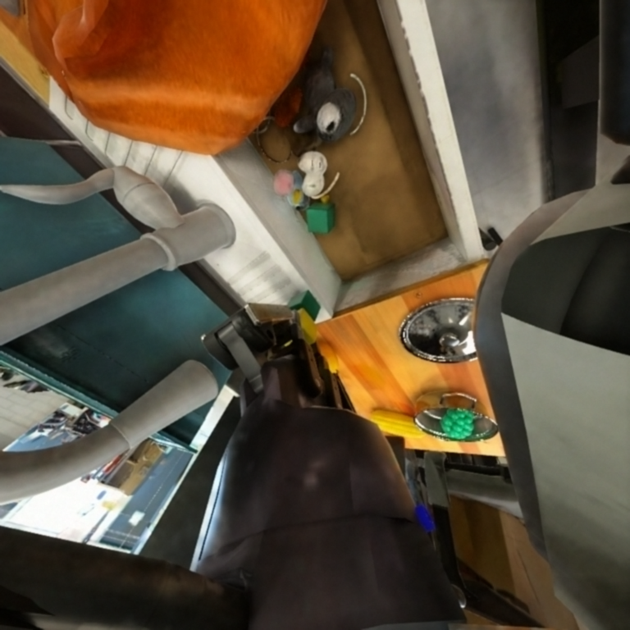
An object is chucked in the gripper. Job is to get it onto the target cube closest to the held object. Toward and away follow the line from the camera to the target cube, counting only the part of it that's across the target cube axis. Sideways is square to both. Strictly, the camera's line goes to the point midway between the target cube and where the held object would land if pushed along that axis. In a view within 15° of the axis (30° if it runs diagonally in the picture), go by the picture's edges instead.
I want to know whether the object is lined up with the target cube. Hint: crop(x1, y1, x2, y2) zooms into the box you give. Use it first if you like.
crop(260, 270, 360, 370)
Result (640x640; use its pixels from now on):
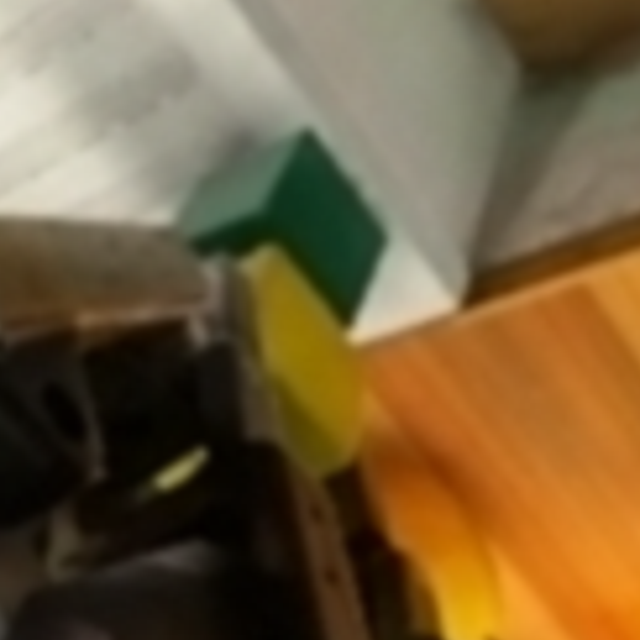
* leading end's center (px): [255, 339]
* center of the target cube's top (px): [247, 299]
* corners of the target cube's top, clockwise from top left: [141, 262], [261, 213], [354, 336], [234, 374]
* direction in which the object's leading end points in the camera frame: [0.08, -0.52, 0.85]
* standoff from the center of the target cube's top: 10.8 mm
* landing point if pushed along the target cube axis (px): [275, 299]
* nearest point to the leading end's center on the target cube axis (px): [226, 338]
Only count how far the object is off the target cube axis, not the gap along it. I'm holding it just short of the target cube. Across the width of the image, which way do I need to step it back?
To the left.
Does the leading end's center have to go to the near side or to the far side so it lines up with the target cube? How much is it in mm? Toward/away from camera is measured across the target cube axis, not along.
far side, 3.4 mm
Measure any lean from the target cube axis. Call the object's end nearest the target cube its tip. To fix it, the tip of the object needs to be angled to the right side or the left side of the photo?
It needs to be angled to the right side.
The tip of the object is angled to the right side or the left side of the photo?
It is angled to the left side.
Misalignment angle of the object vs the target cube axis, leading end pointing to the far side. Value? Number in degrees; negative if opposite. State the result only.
+14
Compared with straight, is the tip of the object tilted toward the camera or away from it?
The tip is tilted 14° away from the camera.
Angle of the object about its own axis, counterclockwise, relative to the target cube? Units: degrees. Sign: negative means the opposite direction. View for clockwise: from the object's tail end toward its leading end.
+1
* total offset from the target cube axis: 5.7 mm
